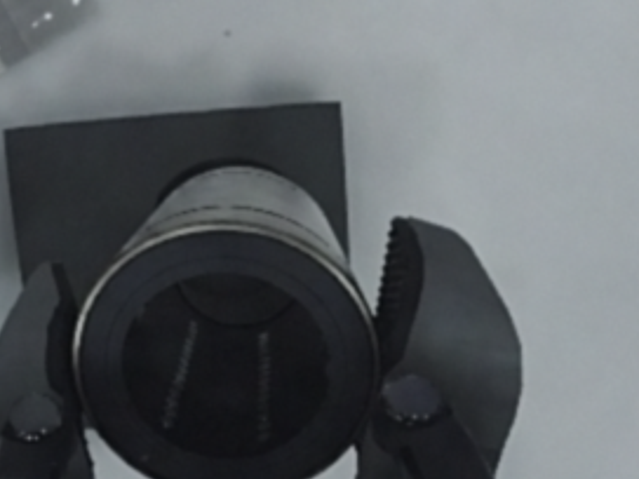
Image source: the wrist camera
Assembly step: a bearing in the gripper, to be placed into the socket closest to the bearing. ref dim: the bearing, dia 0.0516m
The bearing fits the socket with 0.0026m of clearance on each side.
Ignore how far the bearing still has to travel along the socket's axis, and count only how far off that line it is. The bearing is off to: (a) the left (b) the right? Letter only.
b
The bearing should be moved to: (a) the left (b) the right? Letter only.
a
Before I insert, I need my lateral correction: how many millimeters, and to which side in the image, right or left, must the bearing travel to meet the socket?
1.6 mm, left
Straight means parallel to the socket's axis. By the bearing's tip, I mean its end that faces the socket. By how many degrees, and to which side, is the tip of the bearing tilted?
4° to the right
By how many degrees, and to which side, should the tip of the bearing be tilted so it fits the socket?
4° to the left
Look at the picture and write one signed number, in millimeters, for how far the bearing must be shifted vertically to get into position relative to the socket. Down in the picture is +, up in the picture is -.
+3.7 mm
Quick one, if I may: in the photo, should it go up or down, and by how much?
Down, 3.7 mm
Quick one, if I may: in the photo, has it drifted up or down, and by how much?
Up, 3.7 mm
